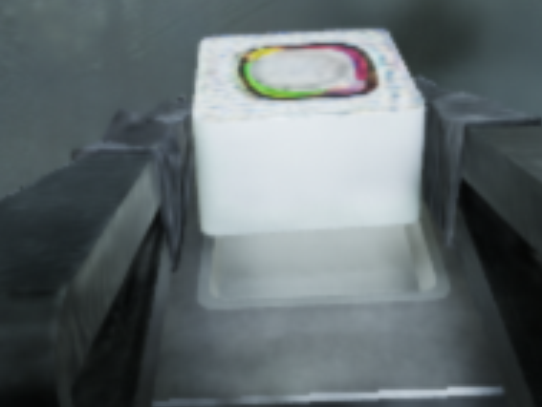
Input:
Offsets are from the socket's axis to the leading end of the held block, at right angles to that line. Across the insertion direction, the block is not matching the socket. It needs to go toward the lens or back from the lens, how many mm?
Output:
Toward the lens, 1.6 mm.
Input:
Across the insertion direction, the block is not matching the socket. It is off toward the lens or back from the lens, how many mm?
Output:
Back from the lens, 1.6 mm.
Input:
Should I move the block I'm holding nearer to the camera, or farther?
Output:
I should move it nearer.
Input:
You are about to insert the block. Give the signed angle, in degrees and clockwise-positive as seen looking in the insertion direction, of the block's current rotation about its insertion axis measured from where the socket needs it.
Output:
-2.4°
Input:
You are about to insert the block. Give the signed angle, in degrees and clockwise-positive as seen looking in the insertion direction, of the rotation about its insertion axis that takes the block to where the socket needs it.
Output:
+2.4°
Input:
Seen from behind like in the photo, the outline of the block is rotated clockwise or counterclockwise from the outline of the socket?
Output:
counterclockwise
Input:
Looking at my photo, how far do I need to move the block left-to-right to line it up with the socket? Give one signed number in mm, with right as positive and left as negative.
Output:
+2.6 mm
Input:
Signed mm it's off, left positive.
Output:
2.6 mm
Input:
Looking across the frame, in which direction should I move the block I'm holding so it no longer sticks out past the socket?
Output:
To the right.
